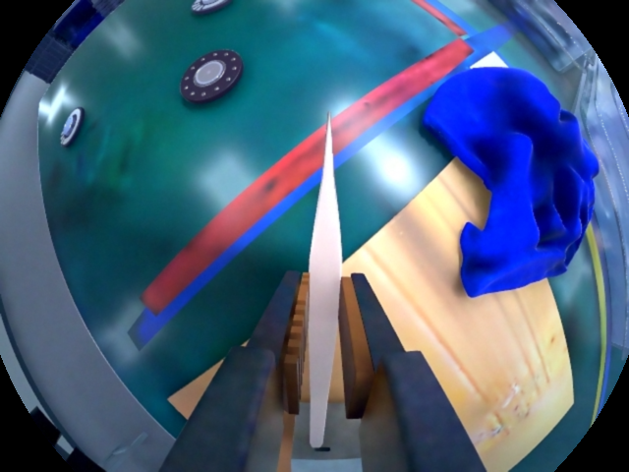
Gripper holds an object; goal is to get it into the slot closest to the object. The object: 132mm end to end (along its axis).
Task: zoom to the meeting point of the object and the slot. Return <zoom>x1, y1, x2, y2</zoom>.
<zoom>270, 372, 370, 472</zoom>
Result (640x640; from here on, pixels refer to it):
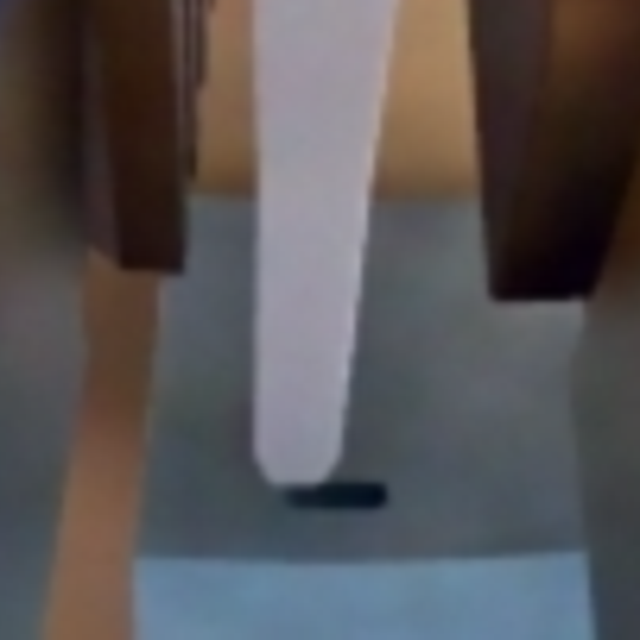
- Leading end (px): [295, 475]
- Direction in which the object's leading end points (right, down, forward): [-0.04, 1.00, -0.02]
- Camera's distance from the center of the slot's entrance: 11.4 cm
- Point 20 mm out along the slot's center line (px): [352, 313]
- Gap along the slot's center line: 2 mm
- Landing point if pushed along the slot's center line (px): [294, 489]

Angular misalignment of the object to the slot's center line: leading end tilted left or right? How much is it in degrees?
0°

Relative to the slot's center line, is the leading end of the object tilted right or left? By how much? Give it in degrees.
0°

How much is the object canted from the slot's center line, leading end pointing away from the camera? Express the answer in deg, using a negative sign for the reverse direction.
-1
